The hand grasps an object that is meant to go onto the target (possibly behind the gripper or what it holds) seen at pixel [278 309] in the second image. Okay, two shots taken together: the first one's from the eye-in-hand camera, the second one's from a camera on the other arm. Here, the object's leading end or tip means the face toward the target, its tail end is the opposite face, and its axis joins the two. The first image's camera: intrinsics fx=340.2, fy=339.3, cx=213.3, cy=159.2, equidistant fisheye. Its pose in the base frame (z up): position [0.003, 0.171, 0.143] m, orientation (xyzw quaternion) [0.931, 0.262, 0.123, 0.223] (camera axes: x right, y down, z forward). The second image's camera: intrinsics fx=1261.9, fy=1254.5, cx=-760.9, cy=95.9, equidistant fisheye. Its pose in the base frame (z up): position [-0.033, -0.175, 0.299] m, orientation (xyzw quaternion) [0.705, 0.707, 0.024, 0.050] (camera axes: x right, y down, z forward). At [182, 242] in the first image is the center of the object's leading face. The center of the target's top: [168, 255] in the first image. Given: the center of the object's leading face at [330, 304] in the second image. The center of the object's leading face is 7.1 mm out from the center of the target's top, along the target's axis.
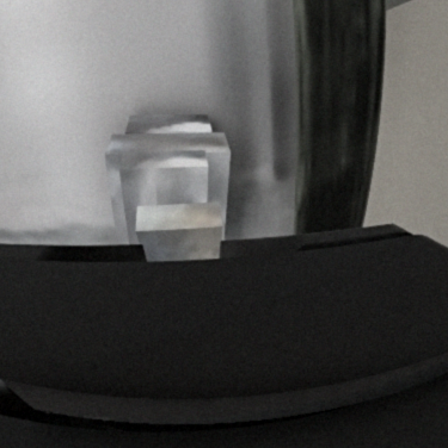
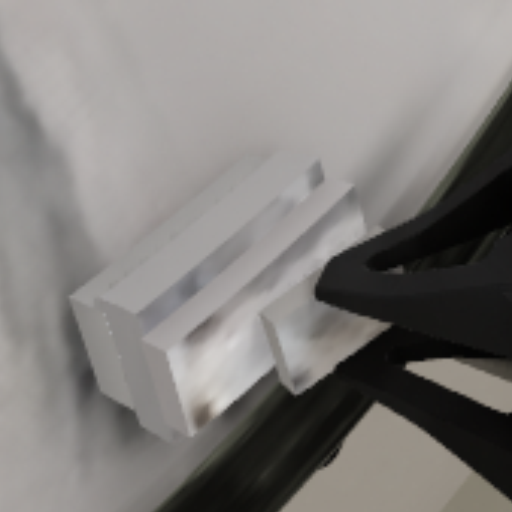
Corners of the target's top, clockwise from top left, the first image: [118, 168], [208, 165], [204, 312], [141, 314]
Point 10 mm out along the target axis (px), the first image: [168, 274]
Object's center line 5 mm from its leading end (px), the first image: [183, 254]
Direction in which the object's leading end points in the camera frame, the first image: [-0.09, -0.69, 0.72]
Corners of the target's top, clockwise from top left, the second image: [165, 351], [355, 183], [375, 271], [189, 439]
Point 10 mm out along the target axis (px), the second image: [302, 319]
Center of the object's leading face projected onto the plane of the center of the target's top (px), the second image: [313, 298]
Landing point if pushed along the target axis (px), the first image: [181, 229]
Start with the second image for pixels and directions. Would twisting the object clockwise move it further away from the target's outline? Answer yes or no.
No
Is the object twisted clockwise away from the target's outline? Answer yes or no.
No
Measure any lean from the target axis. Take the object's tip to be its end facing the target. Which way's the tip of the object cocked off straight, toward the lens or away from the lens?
Away
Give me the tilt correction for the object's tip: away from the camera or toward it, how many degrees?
Toward the camera, 10°
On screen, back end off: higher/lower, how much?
Lower, 10°
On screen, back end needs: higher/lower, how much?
Higher, 10°
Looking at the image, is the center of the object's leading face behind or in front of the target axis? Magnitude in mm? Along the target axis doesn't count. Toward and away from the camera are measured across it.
Behind, 13.1 mm
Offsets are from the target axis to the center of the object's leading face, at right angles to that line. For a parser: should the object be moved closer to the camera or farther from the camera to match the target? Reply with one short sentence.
It should be moved closer to the camera.
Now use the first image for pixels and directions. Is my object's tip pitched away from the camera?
No.
